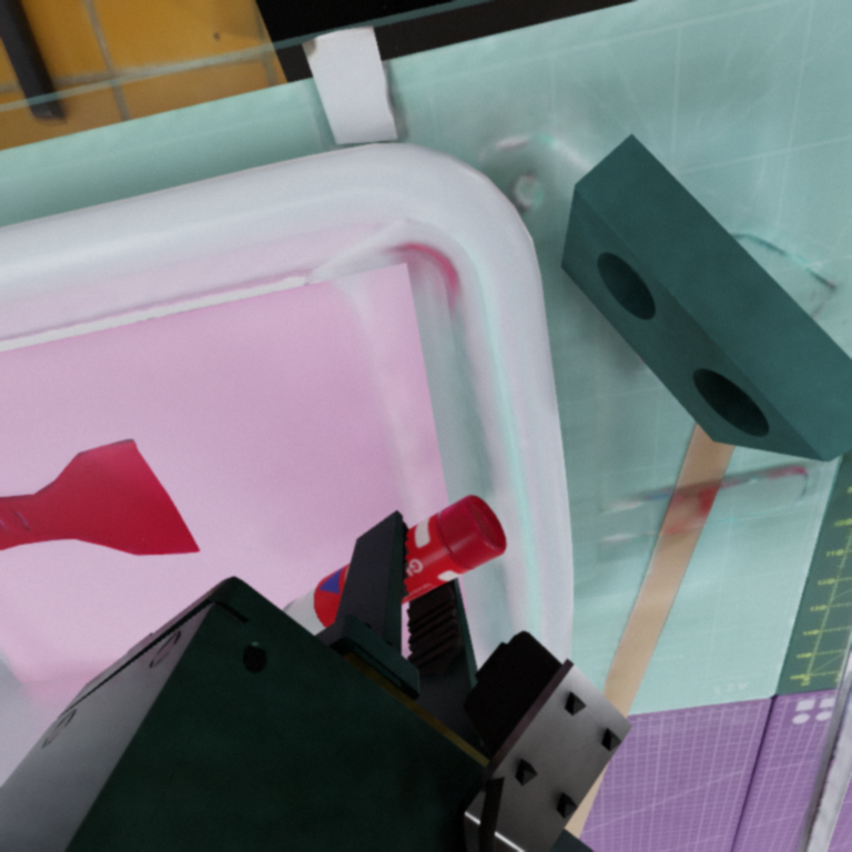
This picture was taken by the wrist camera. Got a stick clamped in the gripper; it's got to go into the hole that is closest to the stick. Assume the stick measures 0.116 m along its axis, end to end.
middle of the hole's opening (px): [727, 402]
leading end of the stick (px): [487, 522]
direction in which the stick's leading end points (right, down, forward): [0.75, -0.57, -0.33]
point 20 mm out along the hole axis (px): [673, 437]
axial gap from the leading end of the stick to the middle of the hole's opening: 93.5 mm
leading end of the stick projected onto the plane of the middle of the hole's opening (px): [700, 376]
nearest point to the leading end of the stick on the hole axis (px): [504, 548]

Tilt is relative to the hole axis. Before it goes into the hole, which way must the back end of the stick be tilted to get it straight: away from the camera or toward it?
The back end must be tilted 4° toward the camera.

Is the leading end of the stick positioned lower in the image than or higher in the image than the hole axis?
higher
